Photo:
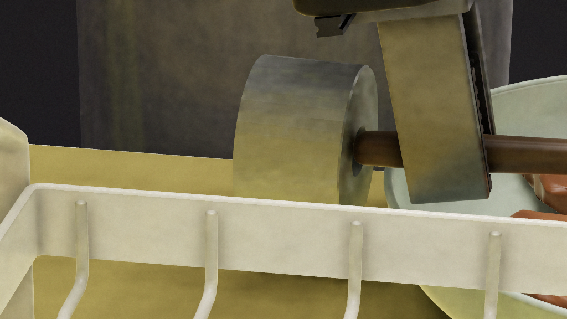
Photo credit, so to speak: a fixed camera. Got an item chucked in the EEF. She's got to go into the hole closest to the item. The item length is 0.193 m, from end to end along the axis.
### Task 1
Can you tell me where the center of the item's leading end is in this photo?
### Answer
(355, 147)
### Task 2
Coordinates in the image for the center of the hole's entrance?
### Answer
(359, 151)
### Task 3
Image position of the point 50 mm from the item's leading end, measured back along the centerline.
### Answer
(519, 153)
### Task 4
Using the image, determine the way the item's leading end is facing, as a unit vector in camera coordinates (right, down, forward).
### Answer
[-0.97, -0.04, 0.25]
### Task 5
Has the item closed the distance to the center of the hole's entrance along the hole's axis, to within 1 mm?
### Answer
Yes
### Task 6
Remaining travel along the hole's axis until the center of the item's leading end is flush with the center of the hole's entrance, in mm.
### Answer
1 mm
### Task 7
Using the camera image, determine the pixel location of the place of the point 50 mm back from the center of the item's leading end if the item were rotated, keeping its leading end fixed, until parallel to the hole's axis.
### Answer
(518, 166)
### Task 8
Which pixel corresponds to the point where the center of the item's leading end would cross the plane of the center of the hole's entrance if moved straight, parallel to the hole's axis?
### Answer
(353, 147)
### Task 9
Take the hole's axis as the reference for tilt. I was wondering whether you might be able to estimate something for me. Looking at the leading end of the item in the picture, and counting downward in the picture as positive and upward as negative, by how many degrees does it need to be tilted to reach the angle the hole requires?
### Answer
-4°
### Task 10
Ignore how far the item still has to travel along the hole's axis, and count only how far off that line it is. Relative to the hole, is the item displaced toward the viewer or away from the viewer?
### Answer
Toward the viewer
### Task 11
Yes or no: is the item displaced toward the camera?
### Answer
Yes
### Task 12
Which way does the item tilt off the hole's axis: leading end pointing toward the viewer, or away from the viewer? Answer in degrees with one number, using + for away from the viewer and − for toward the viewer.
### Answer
+1
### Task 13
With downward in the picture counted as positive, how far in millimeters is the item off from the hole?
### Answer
-1 mm
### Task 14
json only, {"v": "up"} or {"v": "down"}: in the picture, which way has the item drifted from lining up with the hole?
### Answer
{"v": "up"}
